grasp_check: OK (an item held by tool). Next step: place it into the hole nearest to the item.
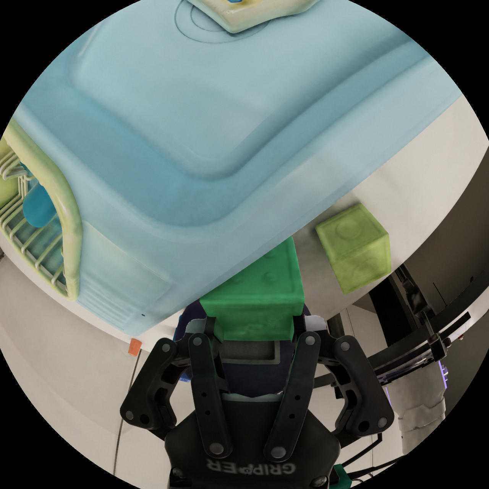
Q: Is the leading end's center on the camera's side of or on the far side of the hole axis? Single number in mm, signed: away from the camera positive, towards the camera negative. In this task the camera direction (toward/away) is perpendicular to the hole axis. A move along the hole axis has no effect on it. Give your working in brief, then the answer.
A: Leading end at [259, 310], hole at [242, 330]
Gap along the axis ≈ 22.9 mm
Pushed straight in, it lands at [260, 323]
Its miss has a component of 4.0 px away from the camera
Scale that way ≈ 0.97 px/mm
Offset = 4.0 / 0.97 = 4.1 mm
So: 4.1
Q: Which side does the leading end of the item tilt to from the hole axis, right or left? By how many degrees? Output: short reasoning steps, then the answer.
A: Leading end at [259, 310]
50 mm back along its center line: [254, 268]
If it were straight, that would be at [255, 269]
The difference has a component of 0.9 px left
At about 1.65 px/mm, that's 0.9 / 1.65 = 0.5 mm
Its rear end leans asin(0.5 / 50) = 1° that way, so its leading end points right
So: Right, 1°
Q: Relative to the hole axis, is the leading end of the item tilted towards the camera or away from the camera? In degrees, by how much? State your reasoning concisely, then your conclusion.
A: If it were straight, the item would be seen about 30° from end-on
It's seen about 31° from end-on
Its rear end leans 31 - 30 = 1° away from the camera, so its leading end points towards the camera
So: Towards, 1°
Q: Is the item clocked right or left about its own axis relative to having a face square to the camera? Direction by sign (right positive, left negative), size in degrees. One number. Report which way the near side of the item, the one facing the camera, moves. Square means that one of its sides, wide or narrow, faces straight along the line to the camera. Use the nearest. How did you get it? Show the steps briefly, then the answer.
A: Across its leading end, its midline runs from [226, 310] to [292, 309]
Square to the camera, that would run from [225, 313] to [292, 306]
So it's rolled about 6° left
So: -6
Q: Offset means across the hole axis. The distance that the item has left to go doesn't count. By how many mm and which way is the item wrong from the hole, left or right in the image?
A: 16.2 mm right
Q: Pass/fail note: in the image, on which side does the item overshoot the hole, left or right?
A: Right
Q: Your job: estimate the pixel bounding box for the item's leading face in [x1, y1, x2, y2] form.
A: [221, 284, 295, 340]
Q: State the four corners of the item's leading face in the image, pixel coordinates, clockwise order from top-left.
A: [230, 285], [289, 284], [295, 340], [221, 340]
